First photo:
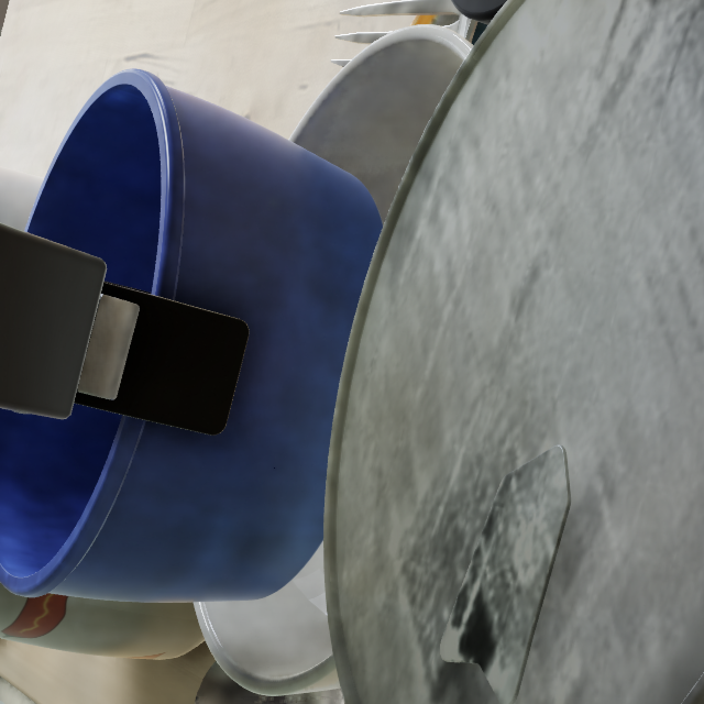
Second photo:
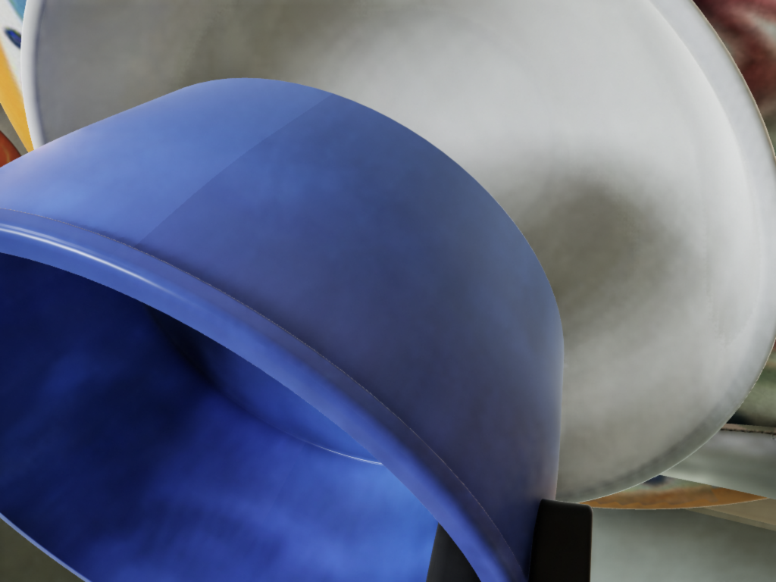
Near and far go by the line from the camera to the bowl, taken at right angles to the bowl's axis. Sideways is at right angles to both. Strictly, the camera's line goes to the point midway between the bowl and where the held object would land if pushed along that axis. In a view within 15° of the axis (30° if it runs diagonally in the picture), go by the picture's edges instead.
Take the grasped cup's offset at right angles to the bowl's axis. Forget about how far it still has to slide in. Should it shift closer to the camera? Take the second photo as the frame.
Yes
